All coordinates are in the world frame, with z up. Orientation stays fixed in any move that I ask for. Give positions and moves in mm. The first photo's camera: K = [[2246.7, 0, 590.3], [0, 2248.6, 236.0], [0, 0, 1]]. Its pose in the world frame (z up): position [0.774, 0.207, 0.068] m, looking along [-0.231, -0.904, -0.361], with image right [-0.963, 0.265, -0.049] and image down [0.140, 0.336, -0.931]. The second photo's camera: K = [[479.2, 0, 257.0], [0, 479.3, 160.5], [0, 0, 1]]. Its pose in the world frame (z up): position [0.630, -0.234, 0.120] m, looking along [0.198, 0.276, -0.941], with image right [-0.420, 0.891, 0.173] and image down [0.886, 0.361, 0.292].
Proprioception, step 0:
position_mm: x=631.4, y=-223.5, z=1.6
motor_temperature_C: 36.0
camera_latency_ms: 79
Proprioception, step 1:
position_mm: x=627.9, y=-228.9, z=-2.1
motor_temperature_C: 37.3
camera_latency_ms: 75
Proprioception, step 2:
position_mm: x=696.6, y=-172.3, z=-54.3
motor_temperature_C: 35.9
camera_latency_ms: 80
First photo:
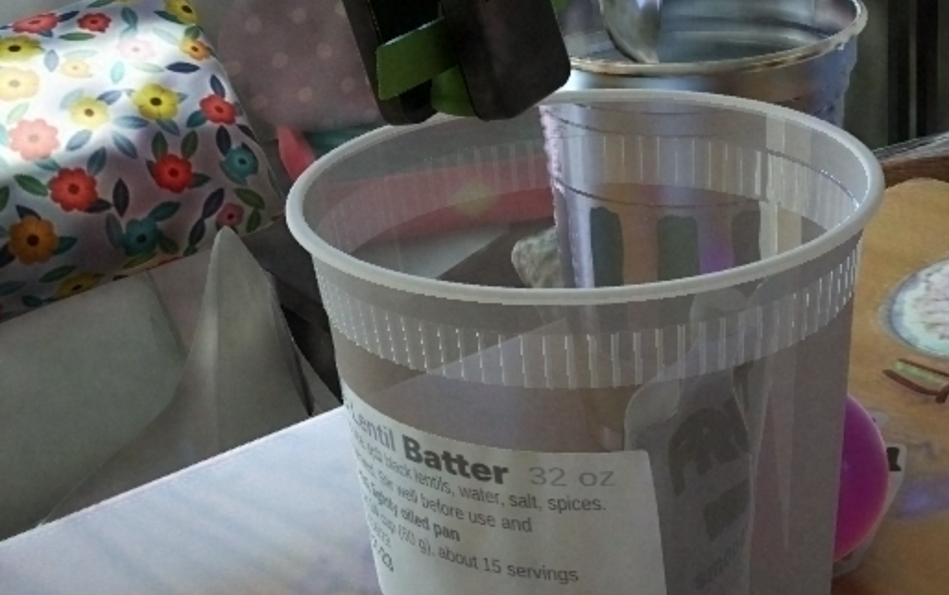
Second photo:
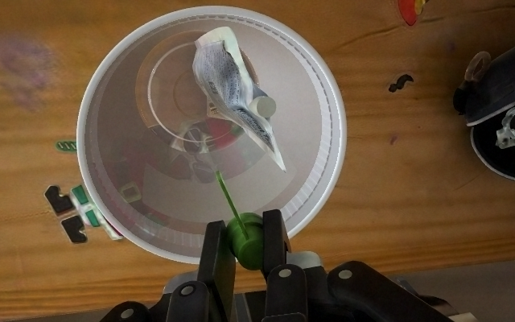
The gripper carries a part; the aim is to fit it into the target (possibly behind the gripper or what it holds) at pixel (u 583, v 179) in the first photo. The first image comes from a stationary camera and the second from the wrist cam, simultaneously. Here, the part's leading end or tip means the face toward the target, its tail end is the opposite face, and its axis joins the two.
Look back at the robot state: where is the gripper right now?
x=696.6, y=-172.3, z=-54.3

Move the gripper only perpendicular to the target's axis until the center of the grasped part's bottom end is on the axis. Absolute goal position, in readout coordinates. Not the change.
x=673.1, y=-192.8, z=-54.3

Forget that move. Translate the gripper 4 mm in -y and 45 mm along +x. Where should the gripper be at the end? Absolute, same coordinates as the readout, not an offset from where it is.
x=741.6, y=-176.3, z=-54.3
